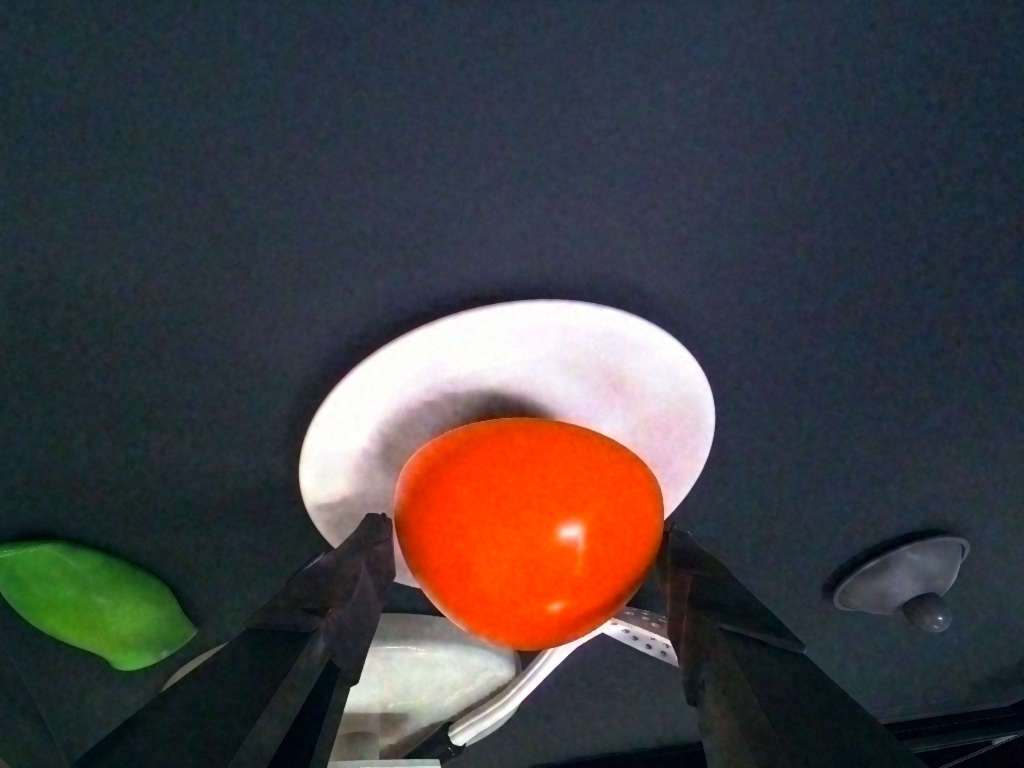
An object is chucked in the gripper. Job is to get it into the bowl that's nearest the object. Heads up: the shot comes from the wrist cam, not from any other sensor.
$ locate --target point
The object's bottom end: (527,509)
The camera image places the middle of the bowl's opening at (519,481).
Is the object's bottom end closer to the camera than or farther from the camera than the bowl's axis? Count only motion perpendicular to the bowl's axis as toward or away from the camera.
closer
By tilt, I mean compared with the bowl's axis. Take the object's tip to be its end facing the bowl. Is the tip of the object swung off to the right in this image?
Yes.
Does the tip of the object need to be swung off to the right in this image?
No.
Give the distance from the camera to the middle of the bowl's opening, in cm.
12.4 cm
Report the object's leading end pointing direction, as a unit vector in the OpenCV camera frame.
[0.06, -0.65, 0.75]
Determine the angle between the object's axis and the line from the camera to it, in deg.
55 degrees
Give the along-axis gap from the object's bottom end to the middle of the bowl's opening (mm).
11.1 mm
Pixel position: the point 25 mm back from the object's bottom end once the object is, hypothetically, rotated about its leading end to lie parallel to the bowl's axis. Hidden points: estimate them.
(554,621)
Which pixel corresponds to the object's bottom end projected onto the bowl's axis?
(528,519)
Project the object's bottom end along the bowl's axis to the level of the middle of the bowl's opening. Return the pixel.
(518,470)
